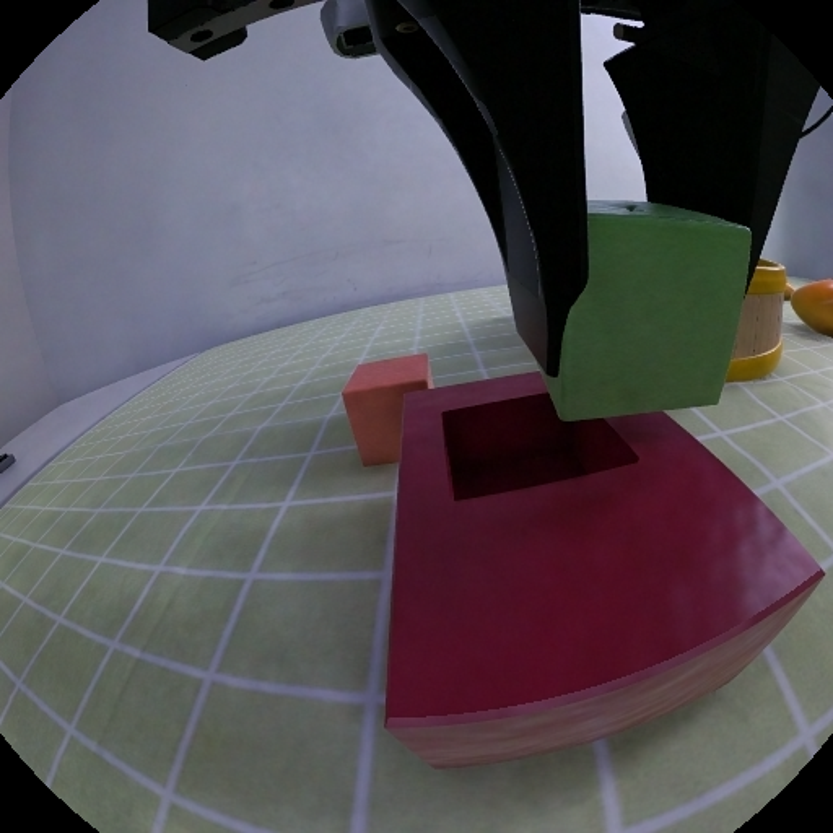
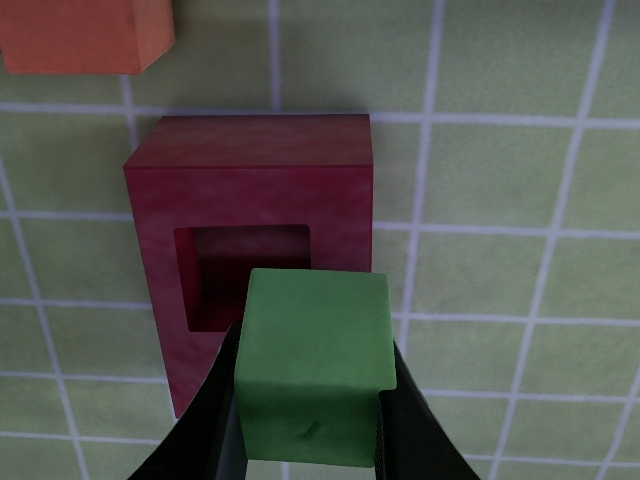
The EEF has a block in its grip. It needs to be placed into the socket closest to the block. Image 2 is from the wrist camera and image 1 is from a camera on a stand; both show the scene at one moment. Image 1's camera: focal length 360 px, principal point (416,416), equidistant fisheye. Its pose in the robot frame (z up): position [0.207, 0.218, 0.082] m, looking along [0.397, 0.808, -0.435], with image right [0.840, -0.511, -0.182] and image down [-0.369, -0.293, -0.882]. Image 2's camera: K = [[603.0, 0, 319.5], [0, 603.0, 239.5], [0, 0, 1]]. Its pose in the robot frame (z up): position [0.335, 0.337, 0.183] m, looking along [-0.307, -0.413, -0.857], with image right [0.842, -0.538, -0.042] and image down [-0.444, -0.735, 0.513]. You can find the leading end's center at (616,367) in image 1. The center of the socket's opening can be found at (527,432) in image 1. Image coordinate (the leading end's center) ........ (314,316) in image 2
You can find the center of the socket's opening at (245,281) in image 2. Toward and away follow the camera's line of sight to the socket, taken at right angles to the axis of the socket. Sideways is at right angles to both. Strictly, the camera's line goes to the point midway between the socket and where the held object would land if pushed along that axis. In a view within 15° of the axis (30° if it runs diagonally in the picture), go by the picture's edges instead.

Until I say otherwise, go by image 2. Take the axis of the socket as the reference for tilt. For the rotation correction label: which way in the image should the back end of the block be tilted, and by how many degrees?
Left, 2.7°
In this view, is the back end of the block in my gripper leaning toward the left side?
No
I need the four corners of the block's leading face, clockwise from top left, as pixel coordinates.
(250,264), (389,274), (371,362), (249,354)
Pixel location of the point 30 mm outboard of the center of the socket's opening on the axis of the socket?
(227,350)
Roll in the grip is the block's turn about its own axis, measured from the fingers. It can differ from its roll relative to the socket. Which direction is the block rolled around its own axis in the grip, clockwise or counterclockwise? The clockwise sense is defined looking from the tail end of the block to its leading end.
clockwise
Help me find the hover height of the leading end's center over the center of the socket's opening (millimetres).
13.4 mm
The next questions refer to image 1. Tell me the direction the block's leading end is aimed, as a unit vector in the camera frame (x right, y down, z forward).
[0.16, 0.81, 0.56]
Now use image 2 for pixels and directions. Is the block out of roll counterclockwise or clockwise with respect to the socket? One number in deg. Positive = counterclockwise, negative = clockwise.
-6.3
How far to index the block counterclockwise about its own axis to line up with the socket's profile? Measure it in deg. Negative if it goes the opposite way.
6.3
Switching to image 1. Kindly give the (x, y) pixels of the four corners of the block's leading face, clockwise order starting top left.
(524,339), (648,333), (722,405), (560,422)
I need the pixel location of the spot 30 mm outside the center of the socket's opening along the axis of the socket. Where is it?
(517,298)
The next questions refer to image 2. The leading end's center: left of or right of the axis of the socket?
right
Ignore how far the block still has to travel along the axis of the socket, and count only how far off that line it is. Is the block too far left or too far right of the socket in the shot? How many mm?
Right, 20.9 mm
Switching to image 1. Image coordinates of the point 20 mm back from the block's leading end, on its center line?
(623,276)
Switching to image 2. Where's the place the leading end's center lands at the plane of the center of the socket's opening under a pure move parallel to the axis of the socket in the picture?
(317,288)
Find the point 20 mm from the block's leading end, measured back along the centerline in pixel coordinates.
(312,375)
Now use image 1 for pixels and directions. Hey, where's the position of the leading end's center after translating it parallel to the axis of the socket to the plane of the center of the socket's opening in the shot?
(613,421)
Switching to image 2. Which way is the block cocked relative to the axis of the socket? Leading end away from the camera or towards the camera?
towards
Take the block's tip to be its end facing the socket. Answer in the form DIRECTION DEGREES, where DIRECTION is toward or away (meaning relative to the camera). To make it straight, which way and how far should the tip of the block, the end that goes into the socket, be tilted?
away 7.9
